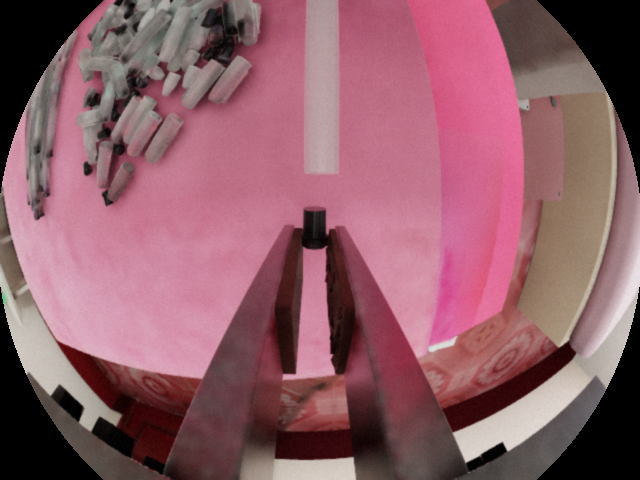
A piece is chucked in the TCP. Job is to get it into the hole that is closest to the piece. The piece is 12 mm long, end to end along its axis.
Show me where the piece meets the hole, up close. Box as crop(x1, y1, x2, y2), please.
crop(250, 160, 350, 260)
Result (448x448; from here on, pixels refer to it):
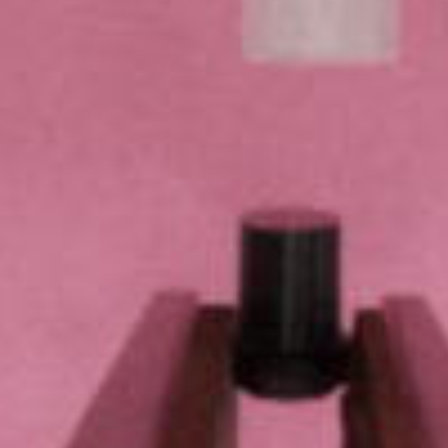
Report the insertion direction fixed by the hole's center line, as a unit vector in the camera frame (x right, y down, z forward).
[0.00, -0.93, -0.36]
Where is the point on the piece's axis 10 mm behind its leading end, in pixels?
(289, 358)
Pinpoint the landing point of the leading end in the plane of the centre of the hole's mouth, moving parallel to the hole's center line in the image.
(289, 55)
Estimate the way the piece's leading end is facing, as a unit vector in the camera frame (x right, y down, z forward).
[0.01, -0.93, -0.36]
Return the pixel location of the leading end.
(290, 218)
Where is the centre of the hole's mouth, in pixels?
(319, 58)
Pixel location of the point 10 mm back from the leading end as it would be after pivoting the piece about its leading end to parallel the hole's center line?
(290, 357)
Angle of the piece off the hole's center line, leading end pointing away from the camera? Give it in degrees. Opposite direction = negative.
0
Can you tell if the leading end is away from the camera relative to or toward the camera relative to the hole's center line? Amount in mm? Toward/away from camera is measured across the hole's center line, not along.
Hard to tell from this view: probably between 0 mm and 17 mm away. I'd look again from closer, or from another side.
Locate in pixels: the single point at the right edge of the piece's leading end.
(343, 218)
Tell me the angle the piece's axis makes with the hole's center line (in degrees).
0°
